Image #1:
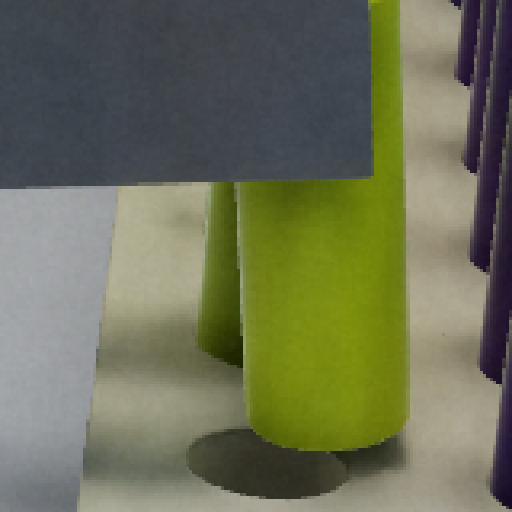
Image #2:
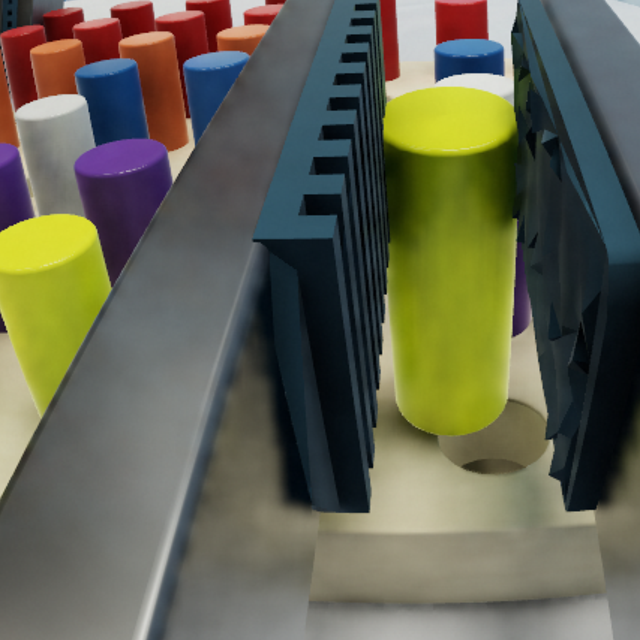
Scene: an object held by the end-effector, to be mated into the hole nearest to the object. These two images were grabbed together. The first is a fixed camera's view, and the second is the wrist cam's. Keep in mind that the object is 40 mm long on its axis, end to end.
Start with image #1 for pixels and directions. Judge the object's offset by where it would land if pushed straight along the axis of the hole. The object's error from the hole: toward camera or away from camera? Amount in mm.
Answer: Away from camera, 5 mm.

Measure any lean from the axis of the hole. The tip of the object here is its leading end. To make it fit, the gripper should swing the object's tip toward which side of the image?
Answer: Left

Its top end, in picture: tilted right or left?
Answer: left

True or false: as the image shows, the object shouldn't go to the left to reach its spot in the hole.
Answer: False
